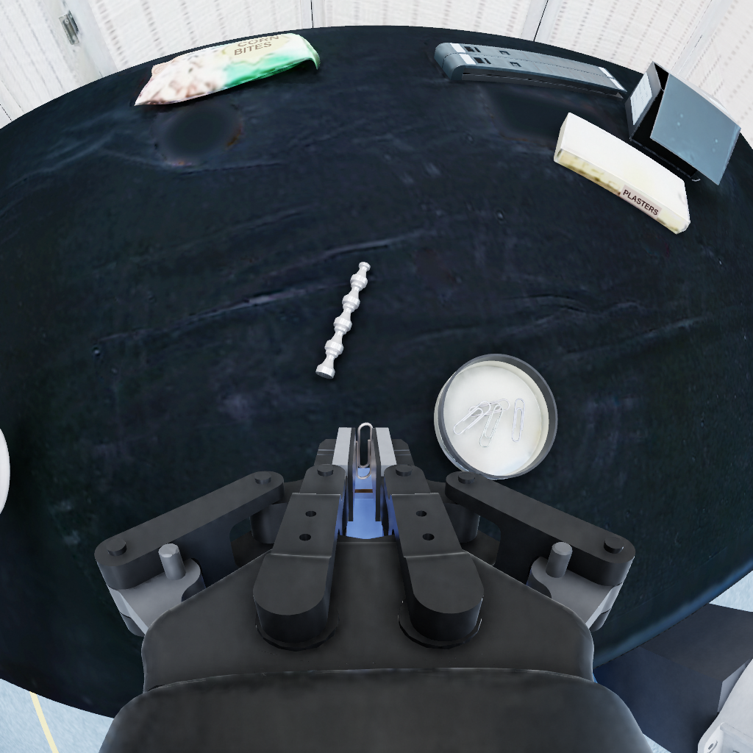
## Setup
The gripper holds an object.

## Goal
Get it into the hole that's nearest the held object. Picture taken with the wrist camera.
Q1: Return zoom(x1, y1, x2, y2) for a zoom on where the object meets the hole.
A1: zoom(300, 400, 440, 540)
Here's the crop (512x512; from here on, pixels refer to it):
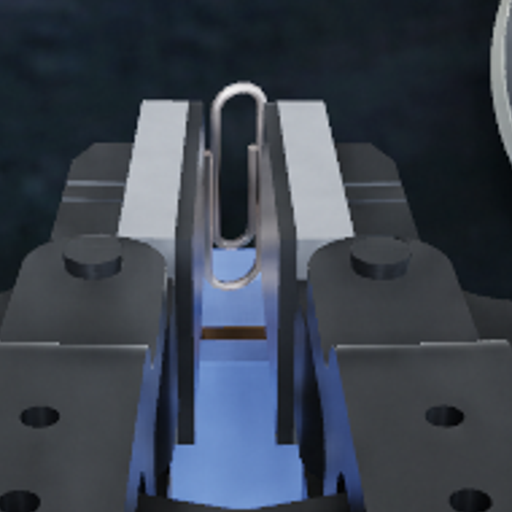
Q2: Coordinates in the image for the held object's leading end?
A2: (233, 289)
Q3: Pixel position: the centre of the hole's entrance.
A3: (237, 333)
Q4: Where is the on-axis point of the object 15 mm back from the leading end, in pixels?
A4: (234, 185)
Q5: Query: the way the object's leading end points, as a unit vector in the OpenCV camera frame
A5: [-0.02, 0.92, 0.38]
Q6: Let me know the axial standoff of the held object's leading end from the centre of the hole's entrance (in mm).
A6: 8.0 mm
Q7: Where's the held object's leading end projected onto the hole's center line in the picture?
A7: (237, 276)
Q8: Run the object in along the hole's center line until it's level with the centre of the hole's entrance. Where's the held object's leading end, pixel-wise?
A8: (233, 346)
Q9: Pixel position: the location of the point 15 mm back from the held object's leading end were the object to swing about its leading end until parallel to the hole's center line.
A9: (234, 175)
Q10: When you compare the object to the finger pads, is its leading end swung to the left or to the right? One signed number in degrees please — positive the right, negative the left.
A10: 0
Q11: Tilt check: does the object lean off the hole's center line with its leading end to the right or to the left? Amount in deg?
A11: 0 degrees
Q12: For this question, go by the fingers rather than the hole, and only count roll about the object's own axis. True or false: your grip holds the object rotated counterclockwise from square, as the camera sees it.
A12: True
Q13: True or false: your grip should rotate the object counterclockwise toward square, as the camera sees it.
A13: False
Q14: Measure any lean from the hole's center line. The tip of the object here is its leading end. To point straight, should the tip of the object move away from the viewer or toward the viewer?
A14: toward
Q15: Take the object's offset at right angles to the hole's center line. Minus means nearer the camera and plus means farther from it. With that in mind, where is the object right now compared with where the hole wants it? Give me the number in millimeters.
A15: -3.3 mm
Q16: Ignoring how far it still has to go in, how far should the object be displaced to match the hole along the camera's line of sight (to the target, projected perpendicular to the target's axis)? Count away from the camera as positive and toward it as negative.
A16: +3.3 mm
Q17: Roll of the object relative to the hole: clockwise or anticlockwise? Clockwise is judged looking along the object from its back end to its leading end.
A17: anticlockwise
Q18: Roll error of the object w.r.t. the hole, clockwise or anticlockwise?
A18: anticlockwise
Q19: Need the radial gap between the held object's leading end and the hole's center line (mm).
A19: 3.3 mm
